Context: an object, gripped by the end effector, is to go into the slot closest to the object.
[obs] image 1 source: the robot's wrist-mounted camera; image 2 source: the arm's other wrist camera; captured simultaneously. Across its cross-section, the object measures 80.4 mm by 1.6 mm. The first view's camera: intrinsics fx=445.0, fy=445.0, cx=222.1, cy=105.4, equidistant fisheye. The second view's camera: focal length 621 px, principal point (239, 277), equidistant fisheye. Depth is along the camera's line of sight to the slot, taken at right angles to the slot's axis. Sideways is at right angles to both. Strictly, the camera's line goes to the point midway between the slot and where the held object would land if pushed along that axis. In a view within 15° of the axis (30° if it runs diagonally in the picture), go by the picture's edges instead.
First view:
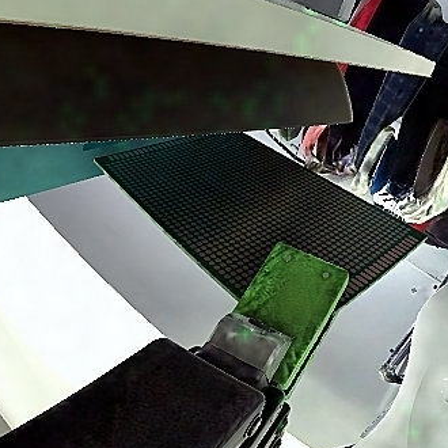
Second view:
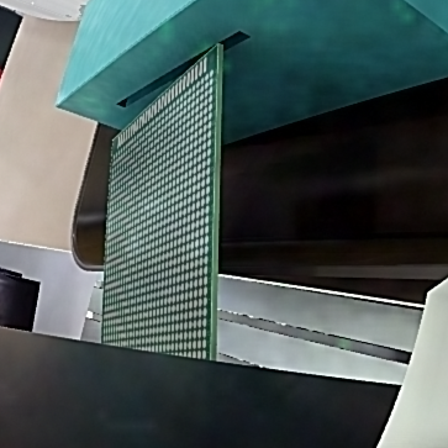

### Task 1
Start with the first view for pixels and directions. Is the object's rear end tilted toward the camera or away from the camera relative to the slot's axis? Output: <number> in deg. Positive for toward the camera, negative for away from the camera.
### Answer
+10
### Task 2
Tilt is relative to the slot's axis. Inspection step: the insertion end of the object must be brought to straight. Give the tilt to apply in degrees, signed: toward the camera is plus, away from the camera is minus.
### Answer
10°
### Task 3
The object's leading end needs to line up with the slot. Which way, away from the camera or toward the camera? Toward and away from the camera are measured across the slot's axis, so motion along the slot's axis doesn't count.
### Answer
Toward
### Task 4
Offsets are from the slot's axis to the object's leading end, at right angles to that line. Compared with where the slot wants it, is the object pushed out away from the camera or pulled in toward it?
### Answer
Pushed out
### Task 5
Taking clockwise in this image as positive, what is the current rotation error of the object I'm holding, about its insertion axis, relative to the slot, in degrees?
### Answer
-4°
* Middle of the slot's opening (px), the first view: (155, 130)
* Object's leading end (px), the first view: (168, 142)
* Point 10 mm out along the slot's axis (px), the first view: (167, 140)
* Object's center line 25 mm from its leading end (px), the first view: (198, 163)
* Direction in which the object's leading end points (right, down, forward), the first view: [-0.63, -0.33, 0.70]
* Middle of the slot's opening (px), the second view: (172, 75)
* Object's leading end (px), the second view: (158, 99)
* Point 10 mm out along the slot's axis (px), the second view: (165, 102)
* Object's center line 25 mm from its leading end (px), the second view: (154, 172)
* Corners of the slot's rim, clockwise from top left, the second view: (116, 104), (239, 31), (250, 36), (125, 107)
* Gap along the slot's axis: 9.0 mm
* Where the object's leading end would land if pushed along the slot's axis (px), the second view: (164, 74)
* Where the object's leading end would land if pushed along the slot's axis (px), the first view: (157, 133)
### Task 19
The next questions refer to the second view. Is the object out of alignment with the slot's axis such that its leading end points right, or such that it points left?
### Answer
Left
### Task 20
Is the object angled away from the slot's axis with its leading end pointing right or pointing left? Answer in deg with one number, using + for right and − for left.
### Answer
-9
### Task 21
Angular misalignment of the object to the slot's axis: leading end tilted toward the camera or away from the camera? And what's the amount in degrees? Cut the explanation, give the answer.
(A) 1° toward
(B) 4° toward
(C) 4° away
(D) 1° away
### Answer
C
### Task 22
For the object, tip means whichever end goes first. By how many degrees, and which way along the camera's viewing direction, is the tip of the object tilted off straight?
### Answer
4° away from the camera
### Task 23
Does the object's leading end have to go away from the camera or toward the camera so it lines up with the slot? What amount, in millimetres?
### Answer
0.9 mm toward
